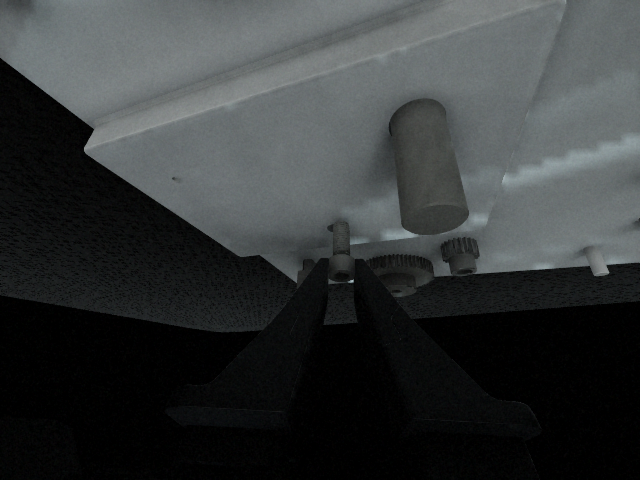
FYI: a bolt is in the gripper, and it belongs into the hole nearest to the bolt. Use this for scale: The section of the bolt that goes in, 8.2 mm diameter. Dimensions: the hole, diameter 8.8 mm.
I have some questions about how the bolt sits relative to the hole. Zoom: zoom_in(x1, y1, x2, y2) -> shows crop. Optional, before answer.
zoom_in(280, 180, 390, 290)
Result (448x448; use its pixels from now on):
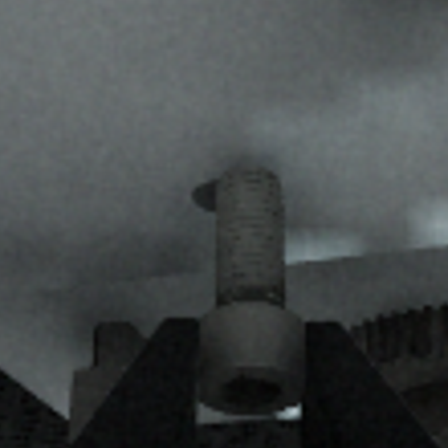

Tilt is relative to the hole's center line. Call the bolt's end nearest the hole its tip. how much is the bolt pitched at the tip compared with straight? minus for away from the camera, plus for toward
-7°

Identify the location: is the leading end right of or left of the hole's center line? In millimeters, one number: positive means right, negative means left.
3.0

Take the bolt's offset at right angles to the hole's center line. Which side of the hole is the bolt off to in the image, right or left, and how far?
Right, 3.0 mm

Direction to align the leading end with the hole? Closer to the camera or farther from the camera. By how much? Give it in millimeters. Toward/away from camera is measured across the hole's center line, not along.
Farther, 9.0 mm

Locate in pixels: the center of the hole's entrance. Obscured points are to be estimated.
x=225, y=197

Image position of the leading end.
x=249, y=185

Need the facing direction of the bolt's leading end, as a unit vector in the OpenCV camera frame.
[0.04, -0.84, 0.55]

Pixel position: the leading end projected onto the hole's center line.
x=225, y=219

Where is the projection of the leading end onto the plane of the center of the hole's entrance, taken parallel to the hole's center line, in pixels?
x=249, y=162
